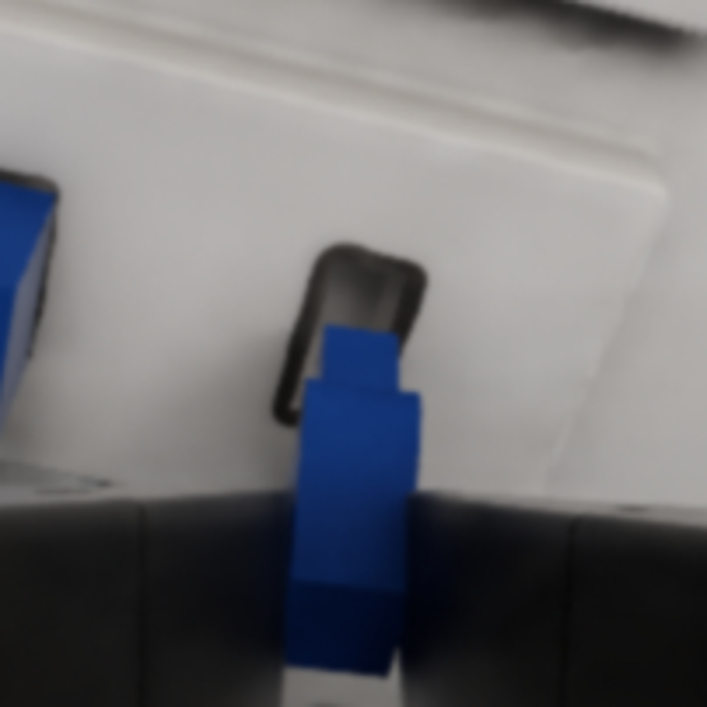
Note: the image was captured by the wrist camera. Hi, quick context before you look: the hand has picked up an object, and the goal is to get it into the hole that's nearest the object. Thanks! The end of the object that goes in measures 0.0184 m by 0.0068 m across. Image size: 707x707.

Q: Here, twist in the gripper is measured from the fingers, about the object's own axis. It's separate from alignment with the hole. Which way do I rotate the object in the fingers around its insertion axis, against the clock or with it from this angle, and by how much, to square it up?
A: Against the clock, 8°
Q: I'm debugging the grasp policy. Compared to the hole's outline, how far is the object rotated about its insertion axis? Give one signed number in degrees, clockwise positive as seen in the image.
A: -6°
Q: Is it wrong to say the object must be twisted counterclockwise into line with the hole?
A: Yes
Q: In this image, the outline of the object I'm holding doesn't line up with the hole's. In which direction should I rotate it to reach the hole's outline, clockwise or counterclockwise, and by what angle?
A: Clockwise, 6°.
